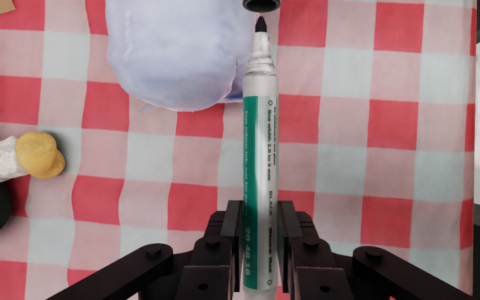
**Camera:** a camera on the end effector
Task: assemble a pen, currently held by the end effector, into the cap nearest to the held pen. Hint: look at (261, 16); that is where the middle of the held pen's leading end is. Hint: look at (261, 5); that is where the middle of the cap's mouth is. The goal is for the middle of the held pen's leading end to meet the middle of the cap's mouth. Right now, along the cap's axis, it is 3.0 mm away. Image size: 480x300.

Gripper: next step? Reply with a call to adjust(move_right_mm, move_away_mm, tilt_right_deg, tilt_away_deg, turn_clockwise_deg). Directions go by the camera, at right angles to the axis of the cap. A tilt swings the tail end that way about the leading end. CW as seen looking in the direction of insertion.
adjust(0.2, -4.6, -1, -2, 0)
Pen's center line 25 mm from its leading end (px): (260, 74)
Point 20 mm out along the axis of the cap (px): (260, 52)
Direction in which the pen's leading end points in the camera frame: [0.00, -1.00, -0.04]
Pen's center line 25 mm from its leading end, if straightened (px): (259, 73)
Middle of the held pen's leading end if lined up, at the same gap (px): (261, 12)
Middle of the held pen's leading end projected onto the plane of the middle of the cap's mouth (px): (261, 9)
